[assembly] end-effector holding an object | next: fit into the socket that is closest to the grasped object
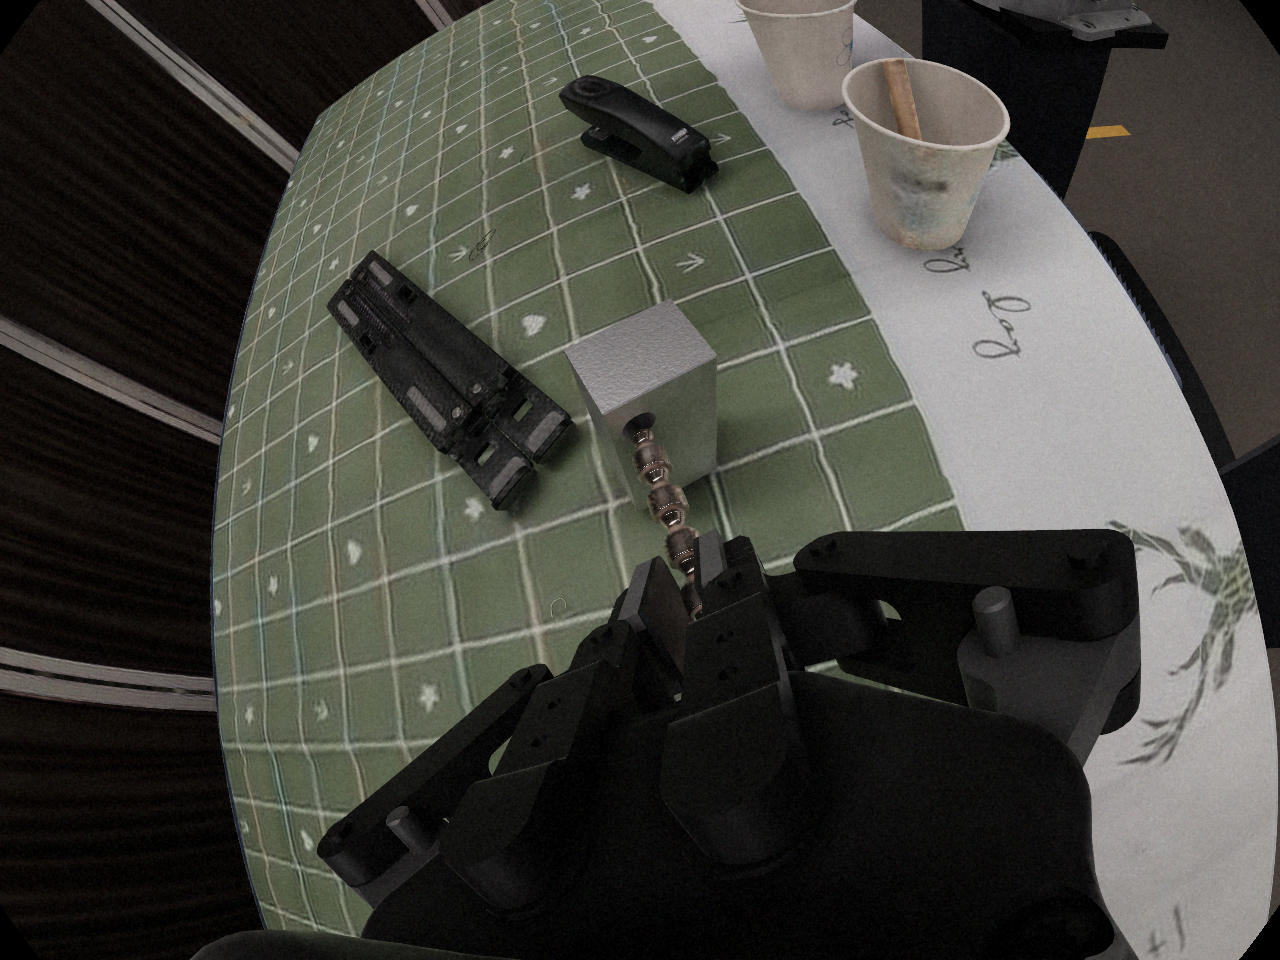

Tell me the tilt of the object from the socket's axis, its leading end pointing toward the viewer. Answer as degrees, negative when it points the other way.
-10
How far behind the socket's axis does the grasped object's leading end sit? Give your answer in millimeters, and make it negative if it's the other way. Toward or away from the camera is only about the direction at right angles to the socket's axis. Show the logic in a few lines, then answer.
Leading end at (641, 436), socket at (639, 425)
Gap along the axis ≈ 1.3 mm
Pushed straight in, it lands at (639, 433)
Its miss has a component of 6.7 px away from the viewer
Scale that way ≈ 1.47 px/mm
Offset = 6.7 / 1.47 = 4.6 mm
Final answer: 4.6
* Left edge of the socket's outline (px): (623, 435)
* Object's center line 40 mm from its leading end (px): (680, 538)
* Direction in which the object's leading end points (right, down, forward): [-0.29, -0.79, 0.54]
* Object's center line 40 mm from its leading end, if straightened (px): (703, 535)
